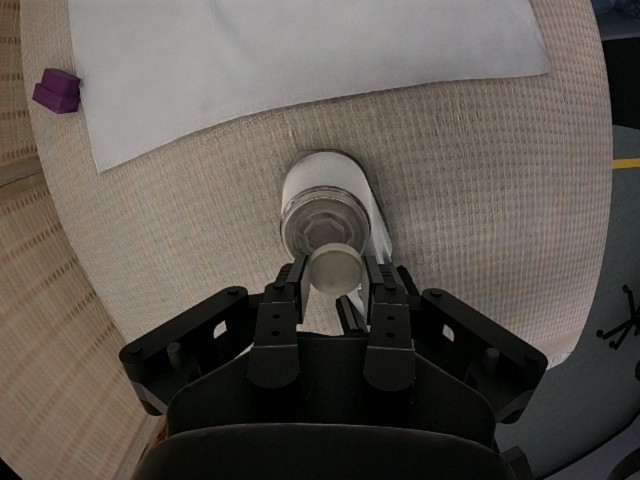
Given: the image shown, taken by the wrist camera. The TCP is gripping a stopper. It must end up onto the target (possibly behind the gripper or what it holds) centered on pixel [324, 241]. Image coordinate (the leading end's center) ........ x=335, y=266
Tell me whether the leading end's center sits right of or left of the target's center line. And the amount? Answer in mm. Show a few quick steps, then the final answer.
Leading end at x=335, y=266, target at x=324, y=241
Gap along the axis ≈ 4.9 mm
Pushed straight on, it lands at x=335, y=262
Its miss has a component of 11.2 px right
Scale that way ≈ 1.75 px/mm
Offset = 11.2 / 1.75 = 6.4 mm
Final answer: right, 6.4 mm
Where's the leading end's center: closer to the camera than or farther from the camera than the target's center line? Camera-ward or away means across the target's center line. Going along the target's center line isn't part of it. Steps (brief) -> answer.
Leading end at x=335, y=266, target at x=324, y=241
Gap along the axis ≈ 4.9 mm
Pushed straight on, it lands at x=335, y=262
Its miss has a component of 21.2 px farther from the camera
Scale that way ≈ 1.58 px/mm
Offset = 21.2 / 1.58 = 13.4 mm
Final answer: farther
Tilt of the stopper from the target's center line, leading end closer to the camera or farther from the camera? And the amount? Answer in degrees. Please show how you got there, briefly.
If it were straight, the stopper would be seen about 29° from end-on
It's seen about 32° from end-on
Its rear end leans 32 - 29 = 3° farther from the camera, so its leading end points closer to the camera
Final answer: closer, 3°
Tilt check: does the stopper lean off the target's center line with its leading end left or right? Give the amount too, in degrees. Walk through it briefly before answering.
Leading end at x=335, y=266
10 mm back along its center line: x=335, y=276
If it were straight, that would be at x=335, y=275
The difference has a component of 0.3 px left
At about 1.87 px/mm, that's 0.3 / 1.87 = 0.2 mm
Its rear end leans asin(0.2 / 10) = 1° that way, so its leading end points right
Final answer: right, 1°
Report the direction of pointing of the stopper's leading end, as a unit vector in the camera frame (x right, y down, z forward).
[0.05, -0.45, 0.89]
